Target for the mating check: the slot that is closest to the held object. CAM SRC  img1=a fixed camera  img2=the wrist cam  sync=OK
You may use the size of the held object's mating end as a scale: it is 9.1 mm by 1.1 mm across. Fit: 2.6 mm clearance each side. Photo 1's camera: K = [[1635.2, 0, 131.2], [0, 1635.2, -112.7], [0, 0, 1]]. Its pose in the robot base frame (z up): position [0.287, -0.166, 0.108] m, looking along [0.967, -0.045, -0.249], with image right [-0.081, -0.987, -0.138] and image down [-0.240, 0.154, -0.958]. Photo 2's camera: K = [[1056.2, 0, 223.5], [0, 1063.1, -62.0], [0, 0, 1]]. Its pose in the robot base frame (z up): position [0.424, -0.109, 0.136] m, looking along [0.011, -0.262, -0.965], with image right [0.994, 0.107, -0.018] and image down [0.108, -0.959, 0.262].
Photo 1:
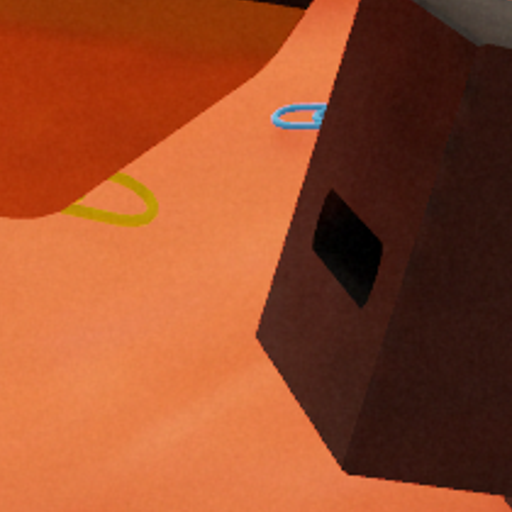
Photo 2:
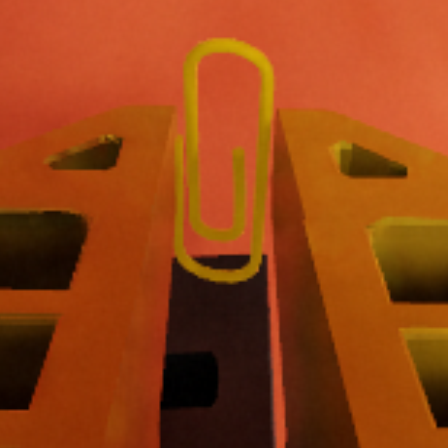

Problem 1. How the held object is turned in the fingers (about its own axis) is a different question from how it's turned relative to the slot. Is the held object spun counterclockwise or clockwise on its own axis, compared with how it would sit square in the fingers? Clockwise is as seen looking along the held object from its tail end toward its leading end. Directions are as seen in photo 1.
Clockwise
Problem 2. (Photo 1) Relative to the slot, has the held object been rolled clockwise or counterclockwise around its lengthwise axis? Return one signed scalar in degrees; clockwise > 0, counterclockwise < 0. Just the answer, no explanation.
10
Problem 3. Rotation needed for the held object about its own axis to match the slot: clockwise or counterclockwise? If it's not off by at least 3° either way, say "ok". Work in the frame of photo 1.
Counterclockwise
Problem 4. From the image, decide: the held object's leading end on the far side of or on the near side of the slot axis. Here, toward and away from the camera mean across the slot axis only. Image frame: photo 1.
Far side
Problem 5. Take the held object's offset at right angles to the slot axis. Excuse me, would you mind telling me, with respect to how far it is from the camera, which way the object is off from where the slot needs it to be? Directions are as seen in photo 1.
Too far from the camera
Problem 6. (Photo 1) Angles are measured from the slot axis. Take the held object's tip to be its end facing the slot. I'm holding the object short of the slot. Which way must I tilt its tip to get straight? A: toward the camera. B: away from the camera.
B
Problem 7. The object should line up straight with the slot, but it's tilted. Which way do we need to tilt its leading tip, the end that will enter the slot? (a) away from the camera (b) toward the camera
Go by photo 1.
a
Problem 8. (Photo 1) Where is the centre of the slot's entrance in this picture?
[345, 246]
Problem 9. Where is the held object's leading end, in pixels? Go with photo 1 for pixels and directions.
[158, 206]
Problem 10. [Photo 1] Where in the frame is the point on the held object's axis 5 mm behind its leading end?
[108, 195]
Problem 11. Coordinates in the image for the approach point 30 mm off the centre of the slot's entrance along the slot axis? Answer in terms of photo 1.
[35, 189]
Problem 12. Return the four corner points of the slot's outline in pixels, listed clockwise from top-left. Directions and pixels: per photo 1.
[328, 184], [386, 247], [364, 314], [309, 245]
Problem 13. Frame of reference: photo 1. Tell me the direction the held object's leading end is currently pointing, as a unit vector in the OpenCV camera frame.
[0.94, 0.25, 0.23]
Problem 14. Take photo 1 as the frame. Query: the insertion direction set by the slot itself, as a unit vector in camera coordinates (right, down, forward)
[0.93, 0.23, 0.28]
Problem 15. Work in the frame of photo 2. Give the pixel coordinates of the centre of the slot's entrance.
[154, 381]
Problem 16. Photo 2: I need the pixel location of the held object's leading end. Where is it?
[217, 279]
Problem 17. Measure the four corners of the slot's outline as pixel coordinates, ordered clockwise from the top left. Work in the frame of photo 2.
[92, 355], [219, 351], [219, 407], [87, 411]
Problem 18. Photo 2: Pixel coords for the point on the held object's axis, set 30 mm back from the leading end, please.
[217, 80]
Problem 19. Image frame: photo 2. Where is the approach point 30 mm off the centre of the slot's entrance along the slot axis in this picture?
[123, 216]
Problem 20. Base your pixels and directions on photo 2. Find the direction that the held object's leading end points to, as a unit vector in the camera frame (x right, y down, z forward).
[-0.01, 0.76, 0.65]
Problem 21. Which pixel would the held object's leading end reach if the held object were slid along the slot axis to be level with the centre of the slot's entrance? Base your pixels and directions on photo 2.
[225, 358]
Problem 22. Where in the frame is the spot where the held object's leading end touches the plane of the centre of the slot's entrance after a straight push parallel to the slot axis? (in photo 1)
[309, 234]
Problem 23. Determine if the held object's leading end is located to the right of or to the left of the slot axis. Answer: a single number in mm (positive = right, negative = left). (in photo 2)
8.1
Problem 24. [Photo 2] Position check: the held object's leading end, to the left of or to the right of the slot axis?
Right
